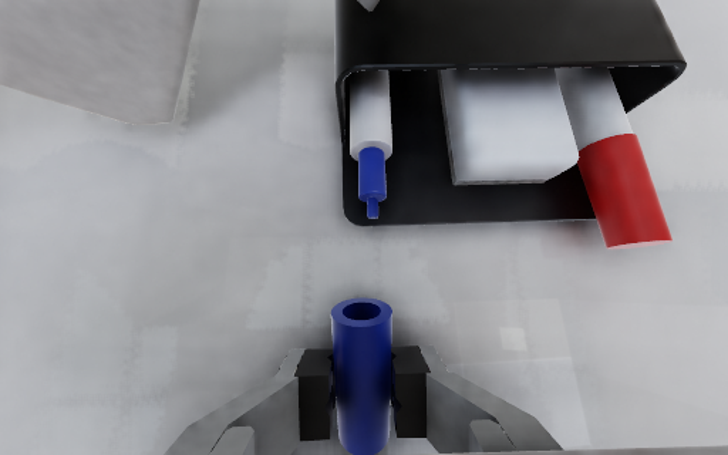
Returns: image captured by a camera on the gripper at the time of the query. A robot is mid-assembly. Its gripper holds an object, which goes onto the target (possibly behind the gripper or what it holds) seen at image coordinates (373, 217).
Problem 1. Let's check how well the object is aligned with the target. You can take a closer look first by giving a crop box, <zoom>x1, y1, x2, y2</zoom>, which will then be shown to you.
<zoom>200, 125, 530, 455</zoom>
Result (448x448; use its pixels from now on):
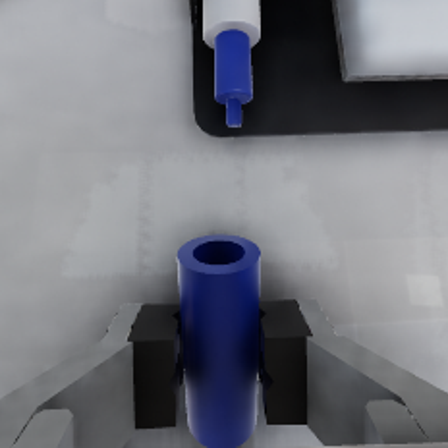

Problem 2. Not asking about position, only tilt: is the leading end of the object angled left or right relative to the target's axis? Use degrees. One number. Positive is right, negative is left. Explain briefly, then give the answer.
Leading end at [218, 251]
30 mm back along its center line: [221, 370]
If it were straight, that would be at [223, 405]
The difference has a component of 2.4 px left
At about 4.49 px/mm, that's 2.4 / 4.49 = 0.5 mm
Its tail end leans asin(0.5 / 30) = 1° that way, so its leading end points right
=> 1

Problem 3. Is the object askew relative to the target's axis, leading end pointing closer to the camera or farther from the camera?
closer

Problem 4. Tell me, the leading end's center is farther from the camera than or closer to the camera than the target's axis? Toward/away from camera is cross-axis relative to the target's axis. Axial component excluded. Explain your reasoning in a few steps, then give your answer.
Leading end at [218, 251], target at [234, 126]
Gap along the axis ≈ 32.8 mm
Pushed straight on, it lands at [215, 115]
Its miss has a component of 11.0 px closer to the camera
Scale that way ≈ 1.15 px/mm
Offset = 11.0 / 1.15 = 9.6 mm
=> closer

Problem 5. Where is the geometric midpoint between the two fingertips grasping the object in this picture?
[220, 326]

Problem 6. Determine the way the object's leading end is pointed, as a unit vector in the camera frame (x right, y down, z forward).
[-0.02, -0.99, -0.13]

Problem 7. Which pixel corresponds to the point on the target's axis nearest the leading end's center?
[239, 248]
